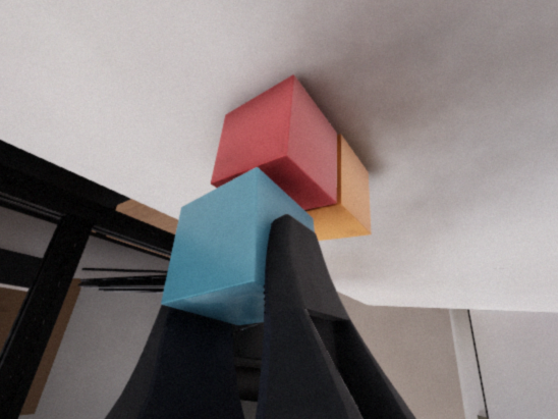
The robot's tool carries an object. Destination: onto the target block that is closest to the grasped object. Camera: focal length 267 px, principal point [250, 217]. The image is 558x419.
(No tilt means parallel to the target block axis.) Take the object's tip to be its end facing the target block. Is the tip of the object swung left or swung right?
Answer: It's swung left.
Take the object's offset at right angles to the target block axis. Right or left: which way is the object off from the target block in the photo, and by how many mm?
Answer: Left, 9.6 mm
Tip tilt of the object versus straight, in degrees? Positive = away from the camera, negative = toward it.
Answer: +9°
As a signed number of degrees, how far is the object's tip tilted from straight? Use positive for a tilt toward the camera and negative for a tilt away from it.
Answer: -9°
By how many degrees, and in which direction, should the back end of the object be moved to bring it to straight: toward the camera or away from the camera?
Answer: 9°, away from the camera
